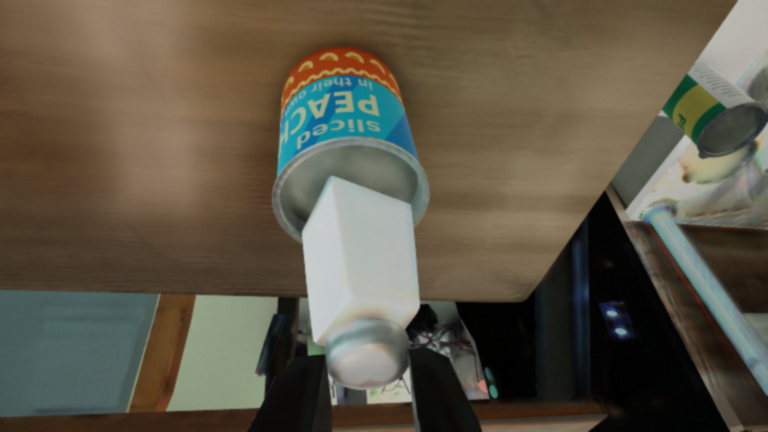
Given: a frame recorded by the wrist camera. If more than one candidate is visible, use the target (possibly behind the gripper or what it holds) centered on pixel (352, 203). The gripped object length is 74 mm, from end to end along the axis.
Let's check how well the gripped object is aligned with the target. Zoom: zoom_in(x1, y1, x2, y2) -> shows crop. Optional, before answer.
zoom_in(120, 0, 530, 410)
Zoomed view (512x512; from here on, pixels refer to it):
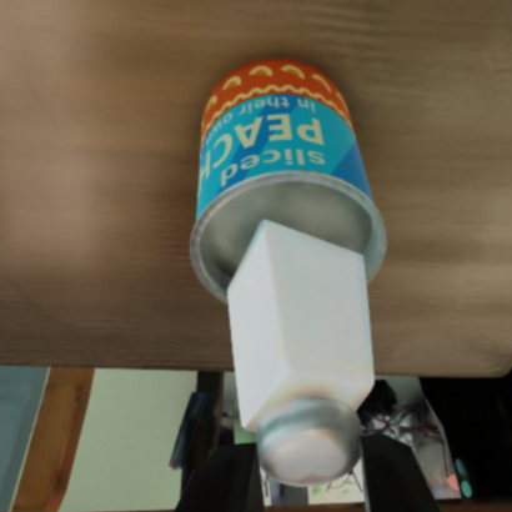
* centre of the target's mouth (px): (290, 253)
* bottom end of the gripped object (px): (293, 272)
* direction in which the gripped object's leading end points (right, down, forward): [-0.12, -0.63, 0.77]
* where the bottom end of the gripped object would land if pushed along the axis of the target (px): (292, 261)
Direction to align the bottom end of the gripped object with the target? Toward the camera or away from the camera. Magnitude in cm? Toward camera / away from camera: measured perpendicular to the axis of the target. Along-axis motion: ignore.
toward, 0.38 cm
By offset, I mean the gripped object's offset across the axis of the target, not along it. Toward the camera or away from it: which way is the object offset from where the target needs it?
Away
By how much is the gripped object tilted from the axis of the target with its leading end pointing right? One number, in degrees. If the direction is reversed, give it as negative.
-1
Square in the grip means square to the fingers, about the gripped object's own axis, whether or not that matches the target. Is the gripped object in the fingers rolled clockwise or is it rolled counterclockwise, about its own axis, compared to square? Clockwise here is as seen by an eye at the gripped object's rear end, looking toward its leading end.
clockwise
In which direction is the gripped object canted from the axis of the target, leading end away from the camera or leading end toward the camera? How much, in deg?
away, 6 degrees
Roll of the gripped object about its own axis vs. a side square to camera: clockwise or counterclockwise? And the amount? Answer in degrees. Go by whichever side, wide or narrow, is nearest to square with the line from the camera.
clockwise, 32 degrees
